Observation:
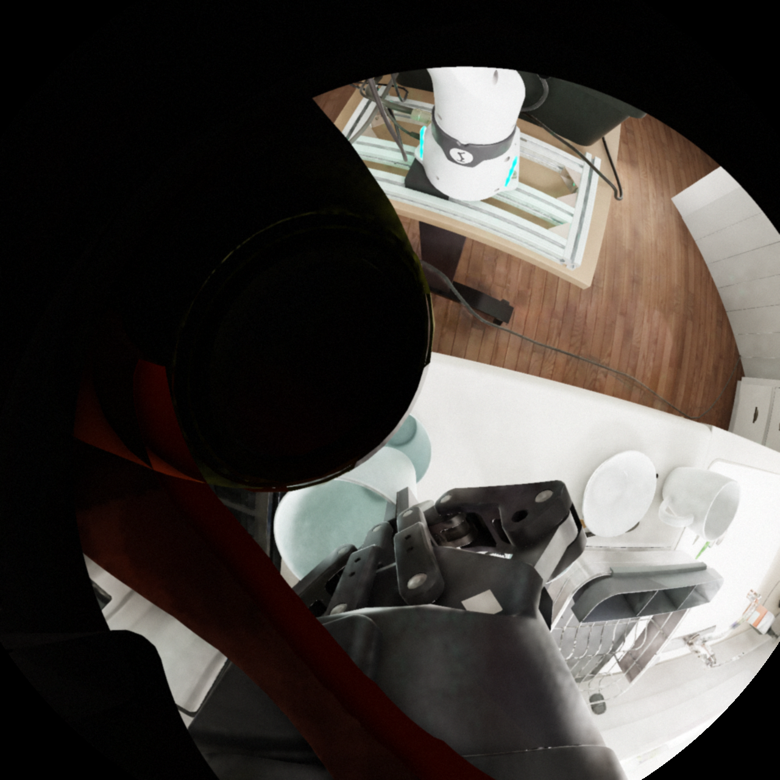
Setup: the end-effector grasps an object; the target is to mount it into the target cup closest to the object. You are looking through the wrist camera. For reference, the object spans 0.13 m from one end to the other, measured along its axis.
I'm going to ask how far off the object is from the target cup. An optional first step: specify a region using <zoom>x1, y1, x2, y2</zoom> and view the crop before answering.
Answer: <zoom>240, 330, 490, 580</zoom>
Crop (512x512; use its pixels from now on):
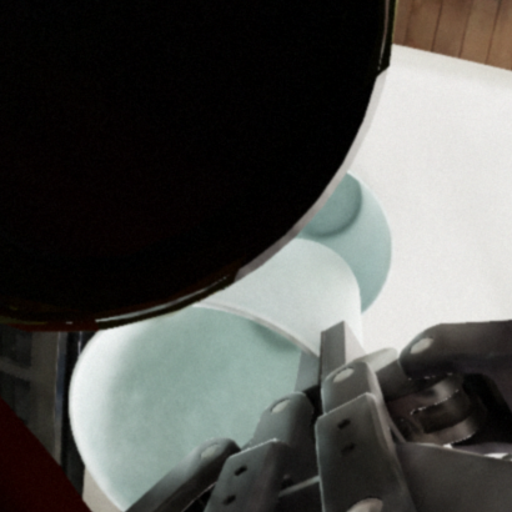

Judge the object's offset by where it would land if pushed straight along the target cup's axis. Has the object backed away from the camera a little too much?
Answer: Yes

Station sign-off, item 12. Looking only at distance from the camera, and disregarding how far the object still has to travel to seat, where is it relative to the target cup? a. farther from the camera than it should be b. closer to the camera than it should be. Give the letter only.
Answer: a

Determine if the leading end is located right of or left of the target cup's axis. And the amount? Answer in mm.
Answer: right, 8 mm

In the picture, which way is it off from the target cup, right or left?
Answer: right

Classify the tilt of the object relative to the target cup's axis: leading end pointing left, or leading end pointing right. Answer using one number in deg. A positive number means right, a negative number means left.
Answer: 5
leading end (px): [299, 296]
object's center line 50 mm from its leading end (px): [274, 338]
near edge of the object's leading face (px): [319, 242]
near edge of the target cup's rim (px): [329, 163]
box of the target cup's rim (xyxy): [207, 158, 390, 333]
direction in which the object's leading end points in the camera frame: [0.18, -0.08, 0.98]
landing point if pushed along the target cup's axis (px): [301, 290]
